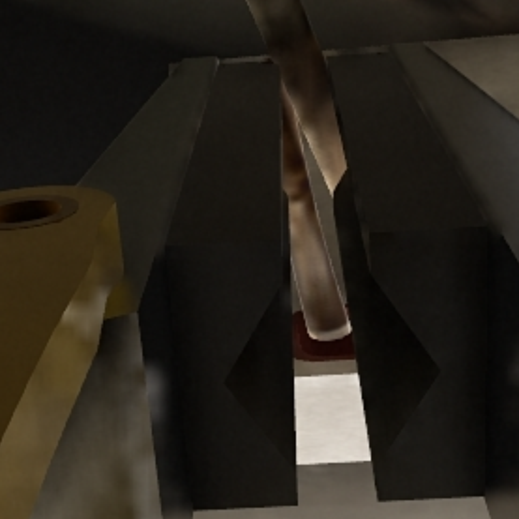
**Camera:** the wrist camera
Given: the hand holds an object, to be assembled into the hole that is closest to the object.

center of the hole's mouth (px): [374, 328]
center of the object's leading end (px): [372, 327]
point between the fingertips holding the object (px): [307, 142]
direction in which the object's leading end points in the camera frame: [0.25, 0.49, 0.83]
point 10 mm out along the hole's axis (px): [372, 300]
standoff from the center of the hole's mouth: 1 mm
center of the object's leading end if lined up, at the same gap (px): [374, 326]
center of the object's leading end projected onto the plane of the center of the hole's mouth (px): [372, 329]
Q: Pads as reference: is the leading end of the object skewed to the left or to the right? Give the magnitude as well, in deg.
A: 11 deg right
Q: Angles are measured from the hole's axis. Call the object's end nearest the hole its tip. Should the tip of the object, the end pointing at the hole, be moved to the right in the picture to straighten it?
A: No
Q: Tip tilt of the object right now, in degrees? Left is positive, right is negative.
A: -8°
